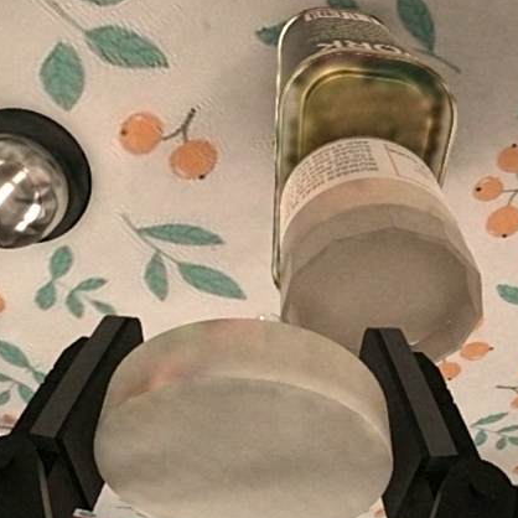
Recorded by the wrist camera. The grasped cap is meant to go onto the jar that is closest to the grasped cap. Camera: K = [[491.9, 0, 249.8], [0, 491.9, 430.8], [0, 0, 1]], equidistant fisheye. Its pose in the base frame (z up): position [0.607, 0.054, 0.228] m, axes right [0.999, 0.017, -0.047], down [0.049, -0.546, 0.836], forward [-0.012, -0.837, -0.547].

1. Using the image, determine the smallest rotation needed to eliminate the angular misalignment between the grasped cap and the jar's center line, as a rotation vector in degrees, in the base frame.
[4, 1, 0]
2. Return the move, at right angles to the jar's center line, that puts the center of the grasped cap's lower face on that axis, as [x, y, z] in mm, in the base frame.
[30.7, 3.6, 0.0]
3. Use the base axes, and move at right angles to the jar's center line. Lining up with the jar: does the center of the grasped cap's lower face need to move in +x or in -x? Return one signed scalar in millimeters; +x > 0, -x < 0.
+30.7
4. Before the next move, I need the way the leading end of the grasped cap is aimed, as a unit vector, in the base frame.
[0.01, -0.07, -1.00]
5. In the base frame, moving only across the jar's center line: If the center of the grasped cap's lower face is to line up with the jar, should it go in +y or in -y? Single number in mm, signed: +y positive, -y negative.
+3.6
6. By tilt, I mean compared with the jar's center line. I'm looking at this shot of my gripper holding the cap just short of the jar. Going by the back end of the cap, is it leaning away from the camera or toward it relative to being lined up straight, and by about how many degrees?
Toward the camera, 4°
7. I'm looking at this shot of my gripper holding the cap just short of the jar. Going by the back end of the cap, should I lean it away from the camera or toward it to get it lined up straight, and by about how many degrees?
Away from the camera, 4°
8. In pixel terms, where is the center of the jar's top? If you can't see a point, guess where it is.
[384, 314]
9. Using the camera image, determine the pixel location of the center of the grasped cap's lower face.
[245, 425]
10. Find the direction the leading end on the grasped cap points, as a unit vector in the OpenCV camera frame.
[0.06, -0.80, 0.60]
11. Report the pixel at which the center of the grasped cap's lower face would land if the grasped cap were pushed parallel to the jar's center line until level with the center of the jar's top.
[252, 317]
